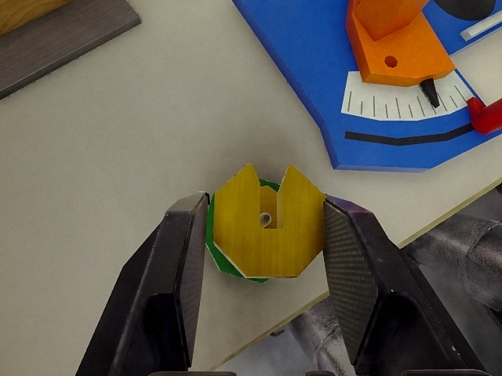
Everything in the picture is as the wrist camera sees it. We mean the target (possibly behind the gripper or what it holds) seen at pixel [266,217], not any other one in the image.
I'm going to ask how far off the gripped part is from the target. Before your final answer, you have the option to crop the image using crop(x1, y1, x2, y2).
crop(170, 140, 340, 310)
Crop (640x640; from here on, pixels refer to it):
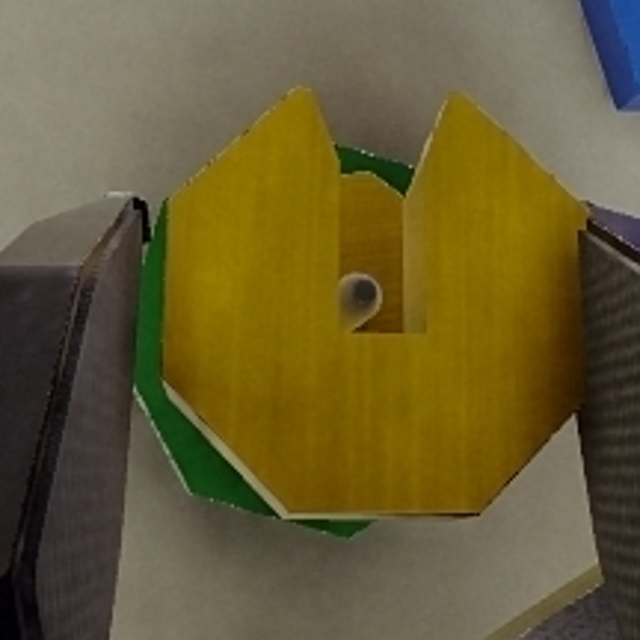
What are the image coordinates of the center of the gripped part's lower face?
[365, 320]
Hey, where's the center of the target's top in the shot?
[362, 292]
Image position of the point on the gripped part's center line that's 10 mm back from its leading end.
[378, 297]
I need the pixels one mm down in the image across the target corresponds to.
8.9
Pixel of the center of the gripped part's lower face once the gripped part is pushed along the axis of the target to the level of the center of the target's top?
[331, 344]
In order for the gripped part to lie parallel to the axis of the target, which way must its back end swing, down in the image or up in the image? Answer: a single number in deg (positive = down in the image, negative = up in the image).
4
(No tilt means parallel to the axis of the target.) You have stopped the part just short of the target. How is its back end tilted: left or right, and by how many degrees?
Left, 4°
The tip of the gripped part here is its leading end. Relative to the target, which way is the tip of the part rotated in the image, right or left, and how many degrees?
Right, 4 degrees
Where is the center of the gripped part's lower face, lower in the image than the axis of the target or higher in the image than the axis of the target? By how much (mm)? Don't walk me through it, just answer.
lower, 5.8 mm
